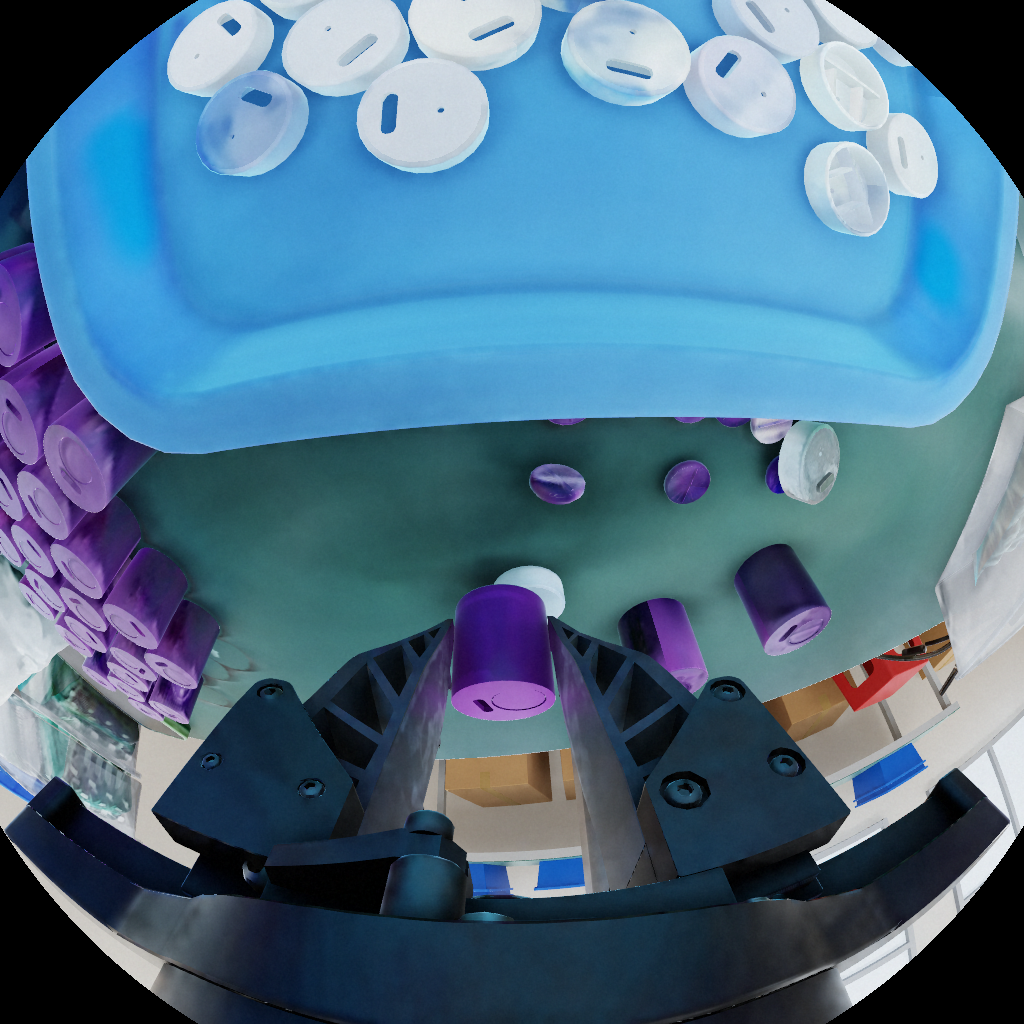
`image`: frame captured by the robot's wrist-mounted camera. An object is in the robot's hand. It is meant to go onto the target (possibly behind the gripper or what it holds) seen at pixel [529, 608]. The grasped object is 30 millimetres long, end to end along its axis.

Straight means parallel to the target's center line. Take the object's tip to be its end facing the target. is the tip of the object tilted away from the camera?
no
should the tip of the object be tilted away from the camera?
yes
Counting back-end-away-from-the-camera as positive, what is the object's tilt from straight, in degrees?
1.6 degrees
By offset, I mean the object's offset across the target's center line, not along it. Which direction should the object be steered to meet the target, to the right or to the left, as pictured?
It should be steered to the right.
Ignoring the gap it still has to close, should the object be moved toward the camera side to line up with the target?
No
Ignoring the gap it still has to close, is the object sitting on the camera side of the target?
Yes
